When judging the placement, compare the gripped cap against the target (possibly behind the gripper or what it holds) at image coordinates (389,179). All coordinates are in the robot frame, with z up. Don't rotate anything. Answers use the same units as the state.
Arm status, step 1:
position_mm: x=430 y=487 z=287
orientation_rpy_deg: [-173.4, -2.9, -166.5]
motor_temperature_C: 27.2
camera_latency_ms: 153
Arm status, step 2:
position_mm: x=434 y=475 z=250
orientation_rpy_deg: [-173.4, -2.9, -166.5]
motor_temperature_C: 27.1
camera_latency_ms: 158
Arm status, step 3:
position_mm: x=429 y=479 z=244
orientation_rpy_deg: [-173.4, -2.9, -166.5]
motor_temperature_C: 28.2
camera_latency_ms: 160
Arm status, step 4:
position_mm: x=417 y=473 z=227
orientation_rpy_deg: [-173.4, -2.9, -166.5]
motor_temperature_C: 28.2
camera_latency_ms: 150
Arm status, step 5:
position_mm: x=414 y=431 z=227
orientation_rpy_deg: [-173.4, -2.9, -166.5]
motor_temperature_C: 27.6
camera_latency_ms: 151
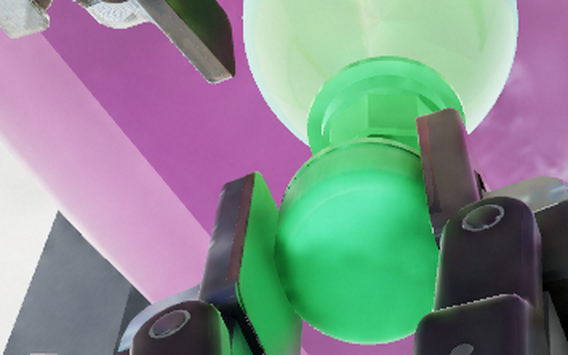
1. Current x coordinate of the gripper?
414 mm
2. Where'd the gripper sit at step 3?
x=429 y=479 z=244
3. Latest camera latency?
151 ms
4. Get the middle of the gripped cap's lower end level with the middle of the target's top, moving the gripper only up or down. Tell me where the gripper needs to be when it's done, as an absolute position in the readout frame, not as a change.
x=414 y=431 z=202
